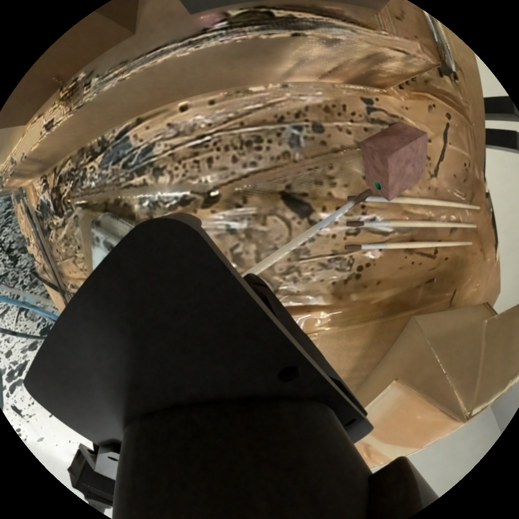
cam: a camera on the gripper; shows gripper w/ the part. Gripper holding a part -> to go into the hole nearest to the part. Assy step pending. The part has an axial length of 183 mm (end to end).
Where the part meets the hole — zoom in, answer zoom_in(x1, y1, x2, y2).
zoom_in(320, 140, 420, 240)
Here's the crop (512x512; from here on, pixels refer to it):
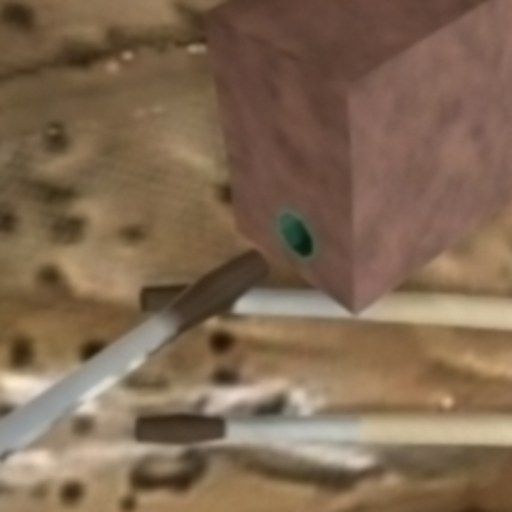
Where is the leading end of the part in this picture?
[258, 261]
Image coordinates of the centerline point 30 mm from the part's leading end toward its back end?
[83, 383]
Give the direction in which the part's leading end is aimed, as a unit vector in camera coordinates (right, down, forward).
[0.82, -0.56, -0.12]
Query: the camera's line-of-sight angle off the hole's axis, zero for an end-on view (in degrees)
58.6°
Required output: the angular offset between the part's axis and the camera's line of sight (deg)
60.7°
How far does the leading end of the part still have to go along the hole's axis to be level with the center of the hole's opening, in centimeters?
1.27 cm
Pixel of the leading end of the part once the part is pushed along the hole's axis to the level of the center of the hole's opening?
[324, 217]
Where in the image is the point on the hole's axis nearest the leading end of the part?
[232, 277]
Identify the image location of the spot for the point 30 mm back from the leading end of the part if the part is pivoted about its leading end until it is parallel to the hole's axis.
[81, 380]
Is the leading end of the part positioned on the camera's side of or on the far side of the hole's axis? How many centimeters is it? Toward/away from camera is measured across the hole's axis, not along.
camera's side, 0.89 cm
